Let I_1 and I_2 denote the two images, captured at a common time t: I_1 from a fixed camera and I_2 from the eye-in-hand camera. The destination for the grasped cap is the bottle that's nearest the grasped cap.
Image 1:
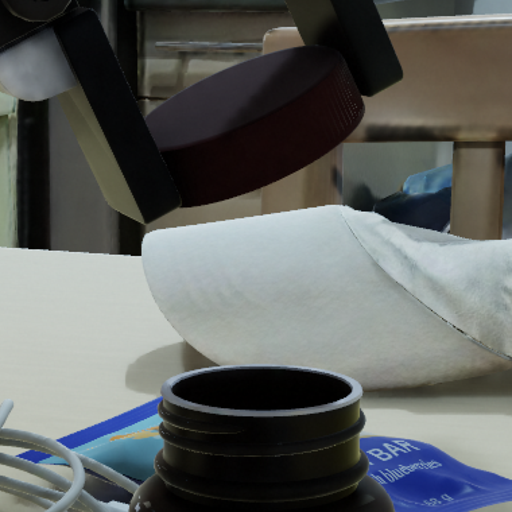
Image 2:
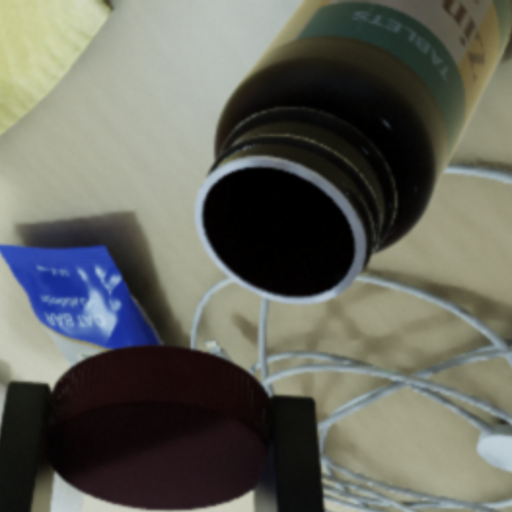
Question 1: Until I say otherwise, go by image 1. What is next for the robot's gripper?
Swing the grasped cap's back end 22° to the right and 12° away from the viewer, pivoting on its leading end. Shift the grasped cap 12.3 mm toward the viewer. Then push it straight on.
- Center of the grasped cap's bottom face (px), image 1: (256, 150)
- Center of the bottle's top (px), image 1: (261, 387)
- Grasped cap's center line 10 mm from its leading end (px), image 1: (234, 100)
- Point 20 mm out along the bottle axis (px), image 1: (261, 274)
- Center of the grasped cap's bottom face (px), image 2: (160, 413)
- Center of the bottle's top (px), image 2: (274, 237)
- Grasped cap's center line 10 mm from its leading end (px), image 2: (157, 460)
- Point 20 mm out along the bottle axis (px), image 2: (231, 307)
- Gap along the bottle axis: 39.9 mm
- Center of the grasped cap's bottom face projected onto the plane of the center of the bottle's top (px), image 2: (248, 271)
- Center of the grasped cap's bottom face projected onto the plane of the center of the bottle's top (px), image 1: (256, 370)
